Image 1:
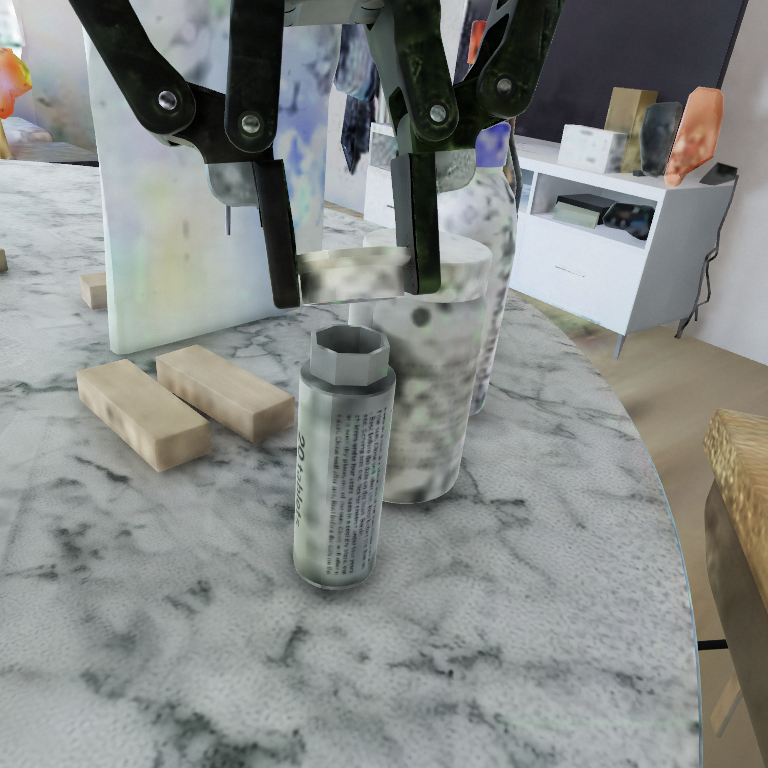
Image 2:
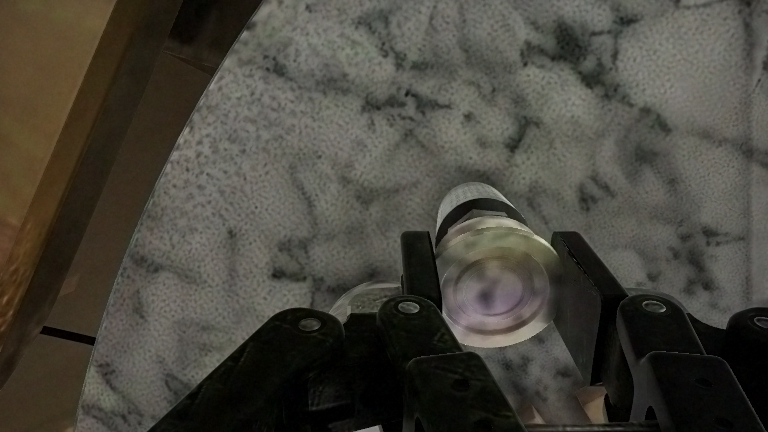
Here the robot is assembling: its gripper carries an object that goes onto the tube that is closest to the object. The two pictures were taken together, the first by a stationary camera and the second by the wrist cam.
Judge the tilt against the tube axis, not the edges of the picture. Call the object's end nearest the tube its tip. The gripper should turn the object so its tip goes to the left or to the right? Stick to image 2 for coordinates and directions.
So the tip goes to the right.

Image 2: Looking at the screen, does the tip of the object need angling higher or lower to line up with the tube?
Lower
